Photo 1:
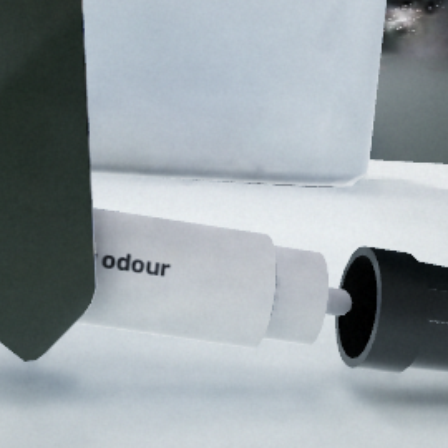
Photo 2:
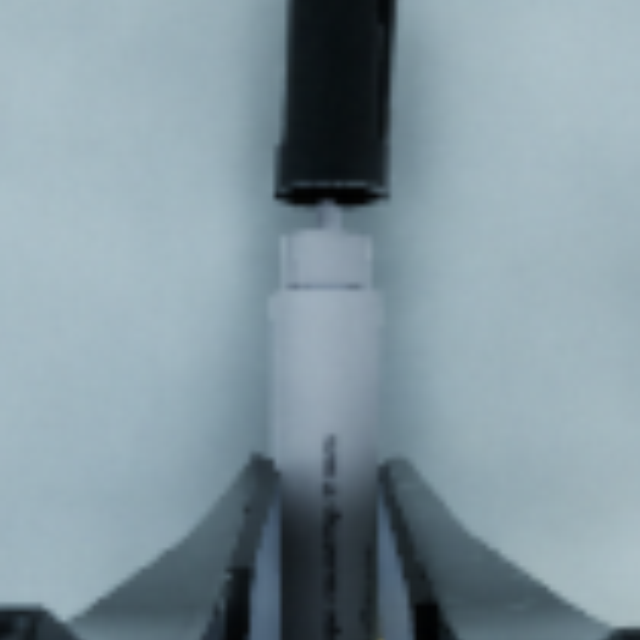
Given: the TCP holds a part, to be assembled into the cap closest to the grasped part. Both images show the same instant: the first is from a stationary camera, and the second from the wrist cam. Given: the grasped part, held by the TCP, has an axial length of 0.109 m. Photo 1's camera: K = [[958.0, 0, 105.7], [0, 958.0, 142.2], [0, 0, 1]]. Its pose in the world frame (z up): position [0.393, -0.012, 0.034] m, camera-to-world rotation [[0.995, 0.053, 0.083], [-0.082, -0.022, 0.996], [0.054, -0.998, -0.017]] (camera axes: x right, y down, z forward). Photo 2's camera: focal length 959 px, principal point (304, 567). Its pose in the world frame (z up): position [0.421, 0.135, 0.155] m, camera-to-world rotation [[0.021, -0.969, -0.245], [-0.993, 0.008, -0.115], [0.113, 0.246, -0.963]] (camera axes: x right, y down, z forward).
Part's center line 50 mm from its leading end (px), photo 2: (328, 548)
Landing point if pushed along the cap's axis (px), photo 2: (328, 196)
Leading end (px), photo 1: (351, 304)
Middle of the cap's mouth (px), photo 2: (332, 196)
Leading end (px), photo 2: (328, 201)
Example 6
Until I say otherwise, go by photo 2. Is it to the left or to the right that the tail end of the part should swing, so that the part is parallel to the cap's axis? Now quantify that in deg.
Left, 0.7 degrees
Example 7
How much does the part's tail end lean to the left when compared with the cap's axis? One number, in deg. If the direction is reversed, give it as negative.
-0.7
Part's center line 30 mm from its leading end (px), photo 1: (136, 272)
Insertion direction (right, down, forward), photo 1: [0.98, 0.16, 0.08]
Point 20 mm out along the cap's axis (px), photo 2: (330, 339)
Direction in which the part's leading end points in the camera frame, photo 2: [0.00, -0.99, -0.14]
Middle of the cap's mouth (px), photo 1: (357, 306)
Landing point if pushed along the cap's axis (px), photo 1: (355, 304)
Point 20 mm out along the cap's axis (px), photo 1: (214, 284)
